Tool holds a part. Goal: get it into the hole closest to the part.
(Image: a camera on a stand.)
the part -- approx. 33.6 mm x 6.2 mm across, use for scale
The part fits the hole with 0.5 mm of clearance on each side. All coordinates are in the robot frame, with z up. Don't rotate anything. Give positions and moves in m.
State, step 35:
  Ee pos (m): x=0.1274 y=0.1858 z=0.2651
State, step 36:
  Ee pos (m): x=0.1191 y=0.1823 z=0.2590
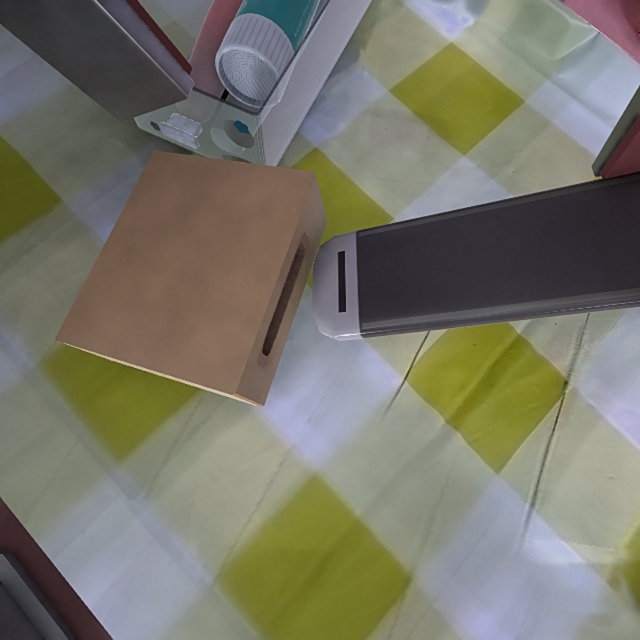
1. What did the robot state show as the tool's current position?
x=0.1191 y=0.1823 z=0.2590

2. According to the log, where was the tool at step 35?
x=0.1274 y=0.1858 z=0.2651
